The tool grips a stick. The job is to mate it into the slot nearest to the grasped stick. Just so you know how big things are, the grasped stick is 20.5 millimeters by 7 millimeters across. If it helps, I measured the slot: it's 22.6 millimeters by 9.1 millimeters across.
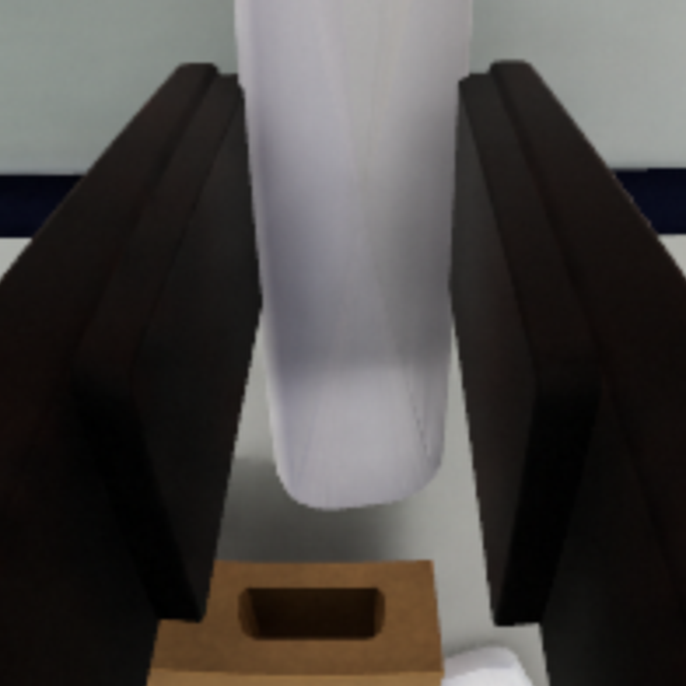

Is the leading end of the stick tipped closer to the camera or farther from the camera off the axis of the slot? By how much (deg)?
7° closer
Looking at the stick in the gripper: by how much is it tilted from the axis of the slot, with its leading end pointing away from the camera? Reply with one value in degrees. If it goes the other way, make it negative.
-7
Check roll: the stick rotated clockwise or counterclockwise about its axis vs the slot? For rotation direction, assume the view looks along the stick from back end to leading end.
Counterclockwise
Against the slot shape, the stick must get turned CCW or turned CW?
CW
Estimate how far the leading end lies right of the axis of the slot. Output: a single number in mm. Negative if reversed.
7.8
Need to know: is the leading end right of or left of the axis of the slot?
Right
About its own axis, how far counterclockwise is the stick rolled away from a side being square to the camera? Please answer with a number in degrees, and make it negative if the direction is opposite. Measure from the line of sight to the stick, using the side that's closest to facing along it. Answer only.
8
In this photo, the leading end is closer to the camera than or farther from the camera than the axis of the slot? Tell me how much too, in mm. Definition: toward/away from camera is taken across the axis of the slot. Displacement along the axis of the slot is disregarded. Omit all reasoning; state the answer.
4.2 mm farther
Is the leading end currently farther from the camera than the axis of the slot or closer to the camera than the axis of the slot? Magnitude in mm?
4.2 mm farther
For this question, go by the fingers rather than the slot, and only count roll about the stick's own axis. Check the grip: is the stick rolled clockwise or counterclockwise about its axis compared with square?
Counterclockwise
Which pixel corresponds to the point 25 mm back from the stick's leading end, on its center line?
[357, 345]
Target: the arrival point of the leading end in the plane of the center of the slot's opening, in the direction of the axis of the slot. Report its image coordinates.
[360, 588]
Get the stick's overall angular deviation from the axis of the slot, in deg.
7
